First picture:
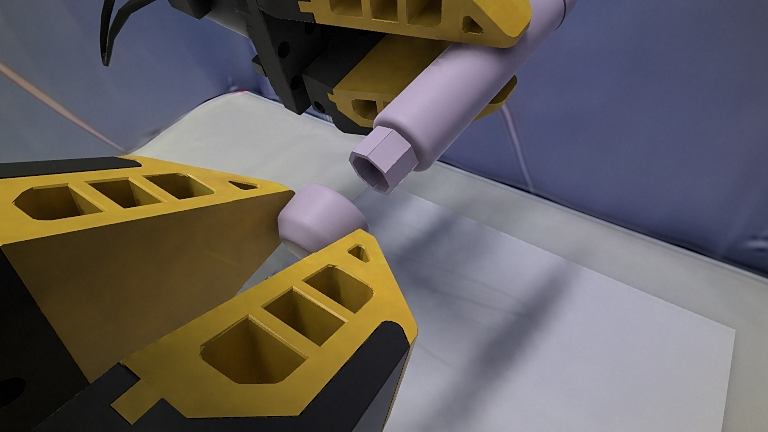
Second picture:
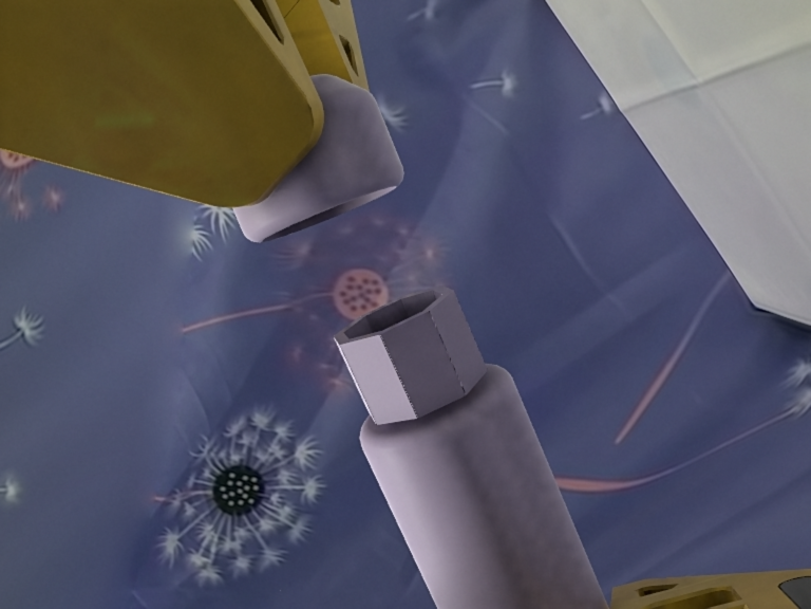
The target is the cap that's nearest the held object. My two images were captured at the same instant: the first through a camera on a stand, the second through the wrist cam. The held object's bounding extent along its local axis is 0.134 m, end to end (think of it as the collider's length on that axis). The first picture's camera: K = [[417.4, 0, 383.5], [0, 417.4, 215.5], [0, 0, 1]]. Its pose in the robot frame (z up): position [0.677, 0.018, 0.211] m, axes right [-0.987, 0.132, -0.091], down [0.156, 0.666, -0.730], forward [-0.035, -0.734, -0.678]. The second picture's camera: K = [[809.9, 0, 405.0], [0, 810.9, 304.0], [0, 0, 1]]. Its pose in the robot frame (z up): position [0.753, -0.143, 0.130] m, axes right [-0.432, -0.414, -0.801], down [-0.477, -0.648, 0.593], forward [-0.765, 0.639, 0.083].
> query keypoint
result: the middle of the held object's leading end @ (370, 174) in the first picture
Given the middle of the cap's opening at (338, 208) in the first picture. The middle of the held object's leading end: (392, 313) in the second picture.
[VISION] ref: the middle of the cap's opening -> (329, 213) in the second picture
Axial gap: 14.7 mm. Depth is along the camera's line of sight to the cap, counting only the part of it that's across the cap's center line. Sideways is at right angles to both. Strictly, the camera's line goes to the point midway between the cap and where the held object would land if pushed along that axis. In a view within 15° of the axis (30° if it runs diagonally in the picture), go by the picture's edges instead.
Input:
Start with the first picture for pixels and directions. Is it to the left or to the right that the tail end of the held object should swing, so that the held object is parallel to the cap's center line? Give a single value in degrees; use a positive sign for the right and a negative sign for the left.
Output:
-6
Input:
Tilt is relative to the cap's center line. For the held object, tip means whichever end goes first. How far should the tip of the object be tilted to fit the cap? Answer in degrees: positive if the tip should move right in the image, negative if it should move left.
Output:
+6°
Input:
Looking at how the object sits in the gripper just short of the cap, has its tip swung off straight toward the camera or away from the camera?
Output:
Its tip has swung 4° away from the camera.
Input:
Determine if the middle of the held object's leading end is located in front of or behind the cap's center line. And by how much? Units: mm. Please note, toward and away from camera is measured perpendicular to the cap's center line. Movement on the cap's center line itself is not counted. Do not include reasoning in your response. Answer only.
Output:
behind, 2.1 mm
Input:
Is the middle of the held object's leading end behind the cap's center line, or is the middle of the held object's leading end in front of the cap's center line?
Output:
behind
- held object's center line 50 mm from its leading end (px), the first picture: (470, 70)
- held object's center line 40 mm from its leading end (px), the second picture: (508, 576)
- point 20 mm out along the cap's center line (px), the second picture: (390, 359)
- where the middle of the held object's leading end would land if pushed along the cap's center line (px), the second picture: (347, 206)
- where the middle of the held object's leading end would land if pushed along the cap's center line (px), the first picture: (340, 213)
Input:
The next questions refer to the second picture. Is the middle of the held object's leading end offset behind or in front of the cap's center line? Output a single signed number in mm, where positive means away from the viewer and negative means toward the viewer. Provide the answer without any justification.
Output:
-0.4
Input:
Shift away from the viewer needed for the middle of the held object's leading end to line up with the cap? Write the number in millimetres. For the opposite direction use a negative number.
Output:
0.4
